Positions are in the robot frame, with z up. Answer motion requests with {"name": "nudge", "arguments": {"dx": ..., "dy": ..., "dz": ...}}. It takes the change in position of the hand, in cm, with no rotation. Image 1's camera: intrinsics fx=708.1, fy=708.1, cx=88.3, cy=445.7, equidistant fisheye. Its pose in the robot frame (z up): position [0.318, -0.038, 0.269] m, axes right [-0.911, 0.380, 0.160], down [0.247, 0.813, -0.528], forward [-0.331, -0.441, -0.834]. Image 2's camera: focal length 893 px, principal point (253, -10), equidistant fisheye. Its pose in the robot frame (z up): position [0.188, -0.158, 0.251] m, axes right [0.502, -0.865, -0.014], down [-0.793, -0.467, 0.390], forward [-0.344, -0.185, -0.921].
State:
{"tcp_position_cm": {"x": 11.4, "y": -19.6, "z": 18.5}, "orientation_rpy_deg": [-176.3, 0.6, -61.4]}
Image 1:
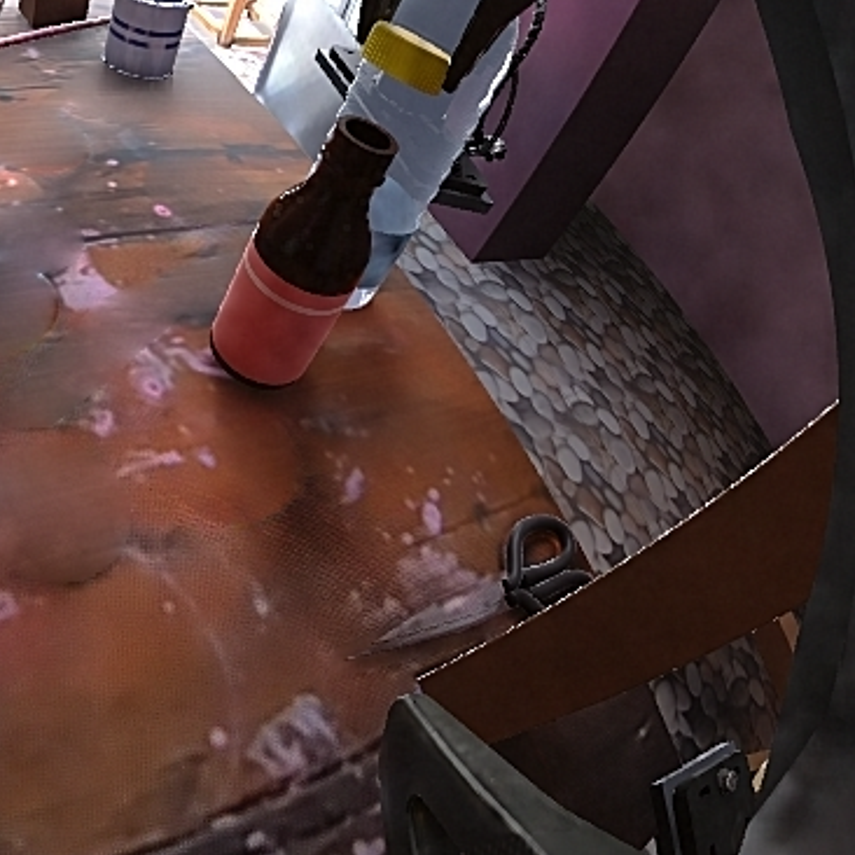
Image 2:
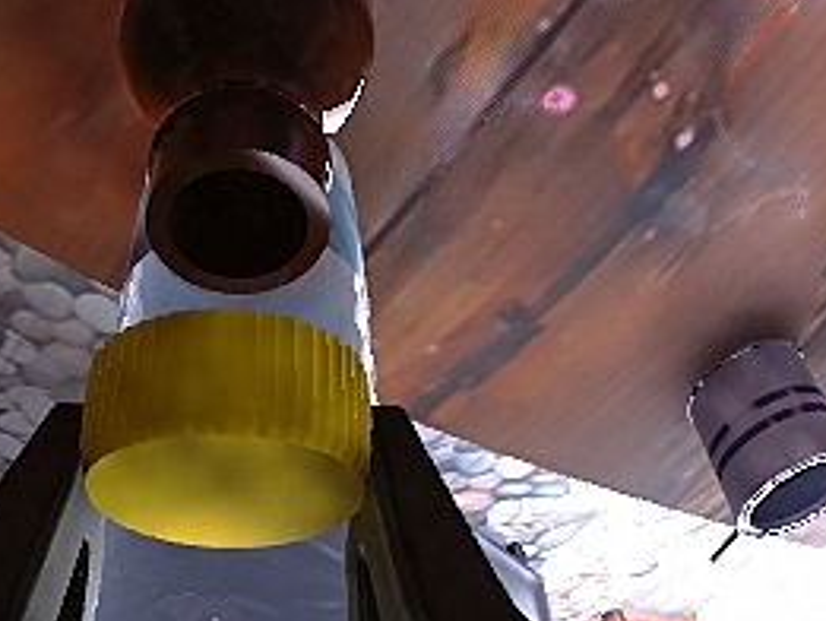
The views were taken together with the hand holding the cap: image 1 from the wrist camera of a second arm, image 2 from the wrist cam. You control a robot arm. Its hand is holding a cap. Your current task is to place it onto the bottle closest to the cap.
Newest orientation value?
[-176.3, 0.6, -61.4]
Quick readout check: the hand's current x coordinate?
11.4
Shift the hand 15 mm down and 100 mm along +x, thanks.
{"name": "nudge", "arguments": {"dx": 10.0, "dy": 0.0, "dz": -1.5}}
